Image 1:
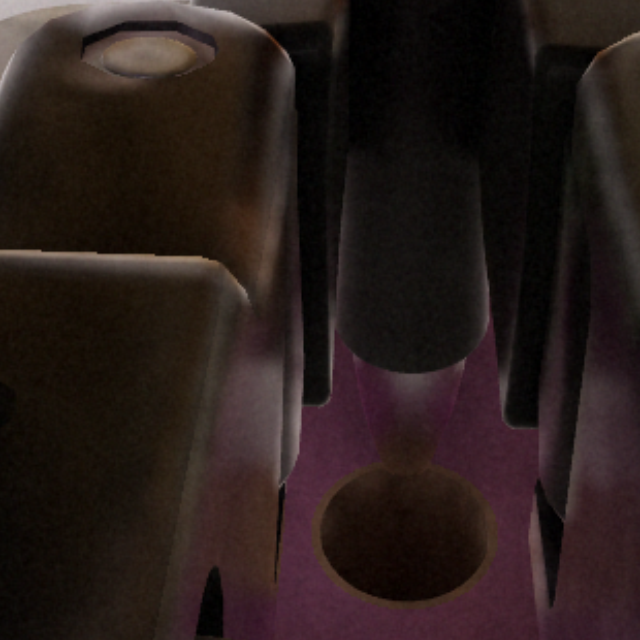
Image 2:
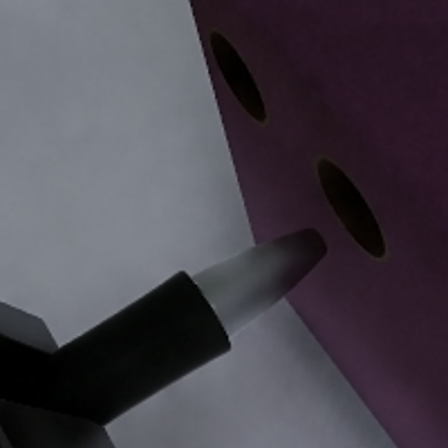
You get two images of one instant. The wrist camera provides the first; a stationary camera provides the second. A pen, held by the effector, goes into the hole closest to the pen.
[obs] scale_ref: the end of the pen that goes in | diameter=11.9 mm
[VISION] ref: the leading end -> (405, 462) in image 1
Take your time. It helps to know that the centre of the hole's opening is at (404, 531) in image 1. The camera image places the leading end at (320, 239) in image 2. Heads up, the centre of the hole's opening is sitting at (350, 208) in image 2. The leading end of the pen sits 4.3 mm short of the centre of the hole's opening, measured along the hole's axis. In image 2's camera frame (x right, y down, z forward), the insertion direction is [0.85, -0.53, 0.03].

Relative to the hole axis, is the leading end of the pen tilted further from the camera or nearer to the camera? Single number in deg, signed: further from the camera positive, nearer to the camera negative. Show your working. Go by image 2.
If it were straight, the pen would be seen about 77° from end-on
It's seen about 77° from end-on
Its back end leans 77 - 77 = 0°
Answer: 0

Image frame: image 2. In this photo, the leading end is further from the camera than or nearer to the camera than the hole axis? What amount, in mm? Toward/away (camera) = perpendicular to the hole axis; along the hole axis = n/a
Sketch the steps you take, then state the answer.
Image 2: leading end at (320, 239), hole at (350, 208)
Image 1: leading end at (405, 462), hole at (404, 531)
Let g be the gap along the axis, d the offset away from image 2's camera, and s the offset downward in image 2
s ≈ 1.3 mm
In image 2 it looks 5.1 mm out along the axis: 0.96 g + 0.27 d = 5.1
In image 1 it looks 5.6 mm out along the axis: 0.62 g + 0.75 d + 0.23 s = 5.6
Solving: g = 4.3 mm, d = 3.5 mm
Answer: 3.5 mm further
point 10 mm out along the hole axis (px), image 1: (407, 452)
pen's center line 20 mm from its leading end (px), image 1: (411, 290)
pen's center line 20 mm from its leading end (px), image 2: (186, 322)
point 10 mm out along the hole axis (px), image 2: (281, 251)
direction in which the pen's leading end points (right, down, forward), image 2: [0.85, -0.52, 0.04]
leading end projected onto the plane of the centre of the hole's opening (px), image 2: (349, 221)
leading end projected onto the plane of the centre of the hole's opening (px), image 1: (404, 495)
